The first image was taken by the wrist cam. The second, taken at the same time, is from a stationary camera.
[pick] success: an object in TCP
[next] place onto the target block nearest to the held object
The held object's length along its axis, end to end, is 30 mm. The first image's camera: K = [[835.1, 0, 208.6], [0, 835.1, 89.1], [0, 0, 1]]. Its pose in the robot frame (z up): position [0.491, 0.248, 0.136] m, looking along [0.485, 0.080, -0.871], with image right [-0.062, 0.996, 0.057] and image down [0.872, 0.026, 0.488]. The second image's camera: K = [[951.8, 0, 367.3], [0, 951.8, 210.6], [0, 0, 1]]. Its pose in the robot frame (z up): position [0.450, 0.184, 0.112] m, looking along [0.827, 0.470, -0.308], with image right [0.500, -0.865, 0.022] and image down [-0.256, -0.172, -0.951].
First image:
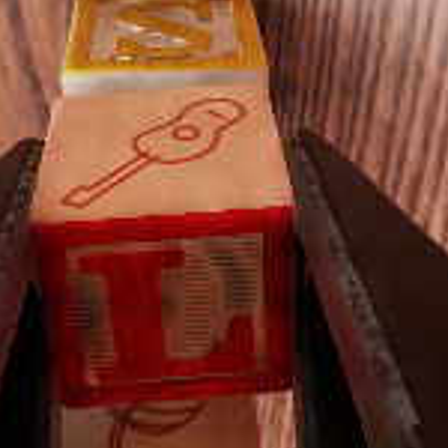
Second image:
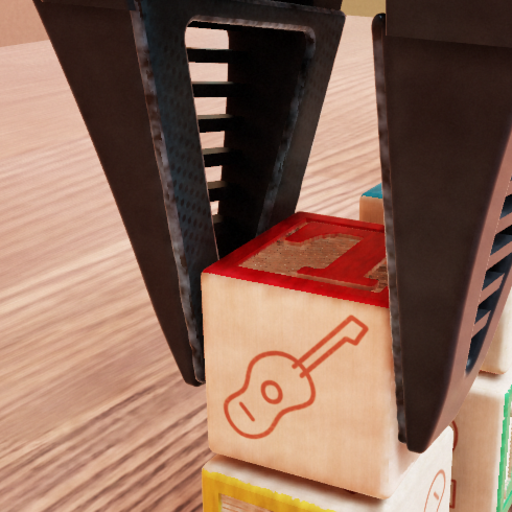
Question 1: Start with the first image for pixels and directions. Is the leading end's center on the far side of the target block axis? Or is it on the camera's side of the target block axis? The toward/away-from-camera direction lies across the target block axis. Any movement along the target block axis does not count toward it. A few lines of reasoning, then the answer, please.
The first image: leading end at (167, 174), target block at (168, 158)
The second image: leading end at (338, 428), target block at (332, 443)
Let g be the gap along the axis, d the offset away from the first image's camera, and s the offset to the right in the first image
s ≈ -0.2 mm
In the first image it looks 2.4 mm out along the axis: 0.56 g + 0.83 d = 2.4
In the second image it looks 2.3 mm out along the axis: 0.85 g + 0.46 d + 0.25 s = 2.3
Solving: g = 1.9 mm, d = 1.6 mm
So: Far side
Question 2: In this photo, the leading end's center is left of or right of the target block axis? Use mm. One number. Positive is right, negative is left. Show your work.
Leading end at (167, 174), target block at (168, 158)
Gap along the axis ≈ 1.9 mm
Pushed straight on, it lands at (167, 166)
Its miss has a component of 1.1 px left
Scale that way ≈ 6.67 px/mm
Offset = 1.1 / 6.67 = 0.2 mm
So: -0.2
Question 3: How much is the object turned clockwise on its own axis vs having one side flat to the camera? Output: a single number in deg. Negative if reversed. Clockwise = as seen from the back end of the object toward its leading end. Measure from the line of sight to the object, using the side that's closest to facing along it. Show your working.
Across its leading end, its midline runs from (66, 181) to (267, 166)
Square to the camera, that would run from (66, 177) to (267, 171)
So it's rolled about 3° counterclockwise
So: -3
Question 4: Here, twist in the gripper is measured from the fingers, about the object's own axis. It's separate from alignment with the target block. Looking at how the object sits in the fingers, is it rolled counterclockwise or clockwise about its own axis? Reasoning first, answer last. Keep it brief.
Across its leading end, its midline runs from (66, 181) to (267, 166)
Square in the fingers, that would run from (66, 177) to (267, 170)
So it's rolled about 2° counterclockwise
So: Counterclockwise
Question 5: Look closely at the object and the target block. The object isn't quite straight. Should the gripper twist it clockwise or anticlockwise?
clockwise
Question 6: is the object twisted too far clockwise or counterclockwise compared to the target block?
counterclockwise
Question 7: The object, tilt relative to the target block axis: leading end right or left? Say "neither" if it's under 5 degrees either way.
neither
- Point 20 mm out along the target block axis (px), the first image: (170, 244)
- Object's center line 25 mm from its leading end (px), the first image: (170, 288)
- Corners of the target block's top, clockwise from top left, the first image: (58, 72), (270, 66), (264, 233), (75, 240)
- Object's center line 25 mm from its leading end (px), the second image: (338, 281)
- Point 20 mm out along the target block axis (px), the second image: (333, 326)
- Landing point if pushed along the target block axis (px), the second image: (338, 439)
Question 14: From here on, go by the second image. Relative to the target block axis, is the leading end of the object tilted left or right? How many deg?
Right, 1 degree
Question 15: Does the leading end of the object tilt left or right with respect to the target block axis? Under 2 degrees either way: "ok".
ok
